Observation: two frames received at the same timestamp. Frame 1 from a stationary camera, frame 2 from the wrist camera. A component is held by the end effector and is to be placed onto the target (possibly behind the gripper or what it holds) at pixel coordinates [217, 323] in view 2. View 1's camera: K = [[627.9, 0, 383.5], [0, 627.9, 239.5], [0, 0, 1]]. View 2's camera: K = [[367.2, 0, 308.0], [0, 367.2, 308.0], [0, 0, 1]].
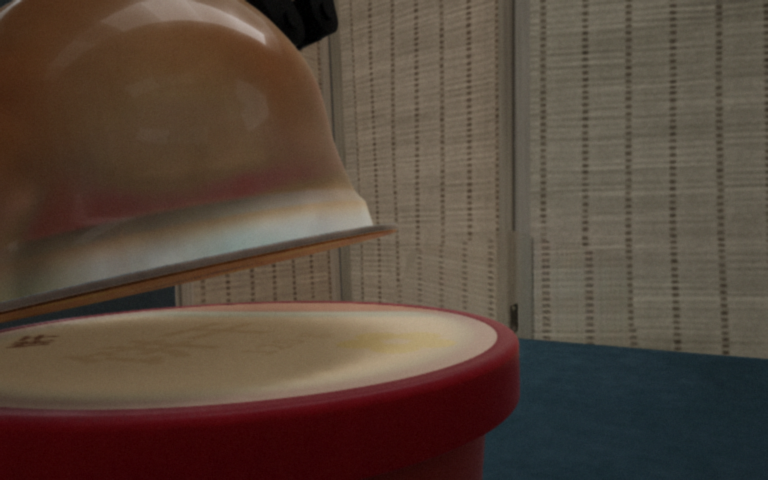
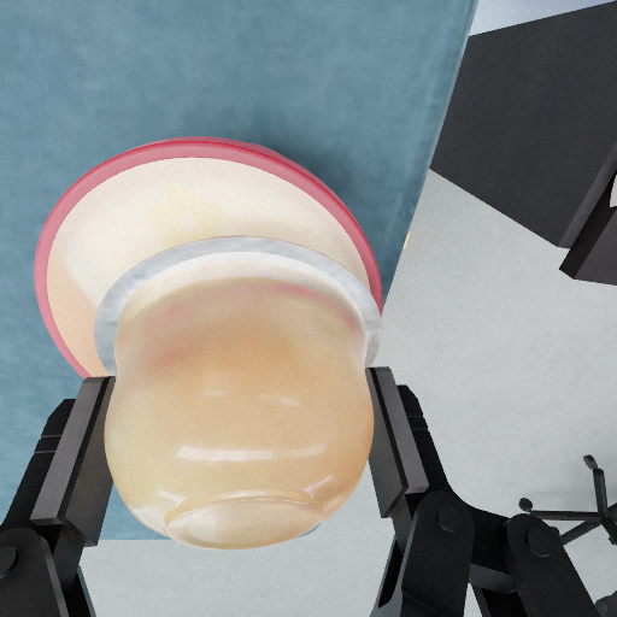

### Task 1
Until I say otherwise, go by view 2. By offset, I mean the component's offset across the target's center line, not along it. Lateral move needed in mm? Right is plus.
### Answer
-13.1 mm
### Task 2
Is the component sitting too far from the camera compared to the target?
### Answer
Yes
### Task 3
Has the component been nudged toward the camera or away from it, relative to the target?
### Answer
Away from it
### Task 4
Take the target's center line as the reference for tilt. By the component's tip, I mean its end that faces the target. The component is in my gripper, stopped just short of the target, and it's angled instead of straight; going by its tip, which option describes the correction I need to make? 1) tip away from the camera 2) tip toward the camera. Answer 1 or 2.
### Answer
1
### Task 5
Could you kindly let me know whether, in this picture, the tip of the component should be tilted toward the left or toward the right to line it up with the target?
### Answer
The tip should be tilted toward the right.
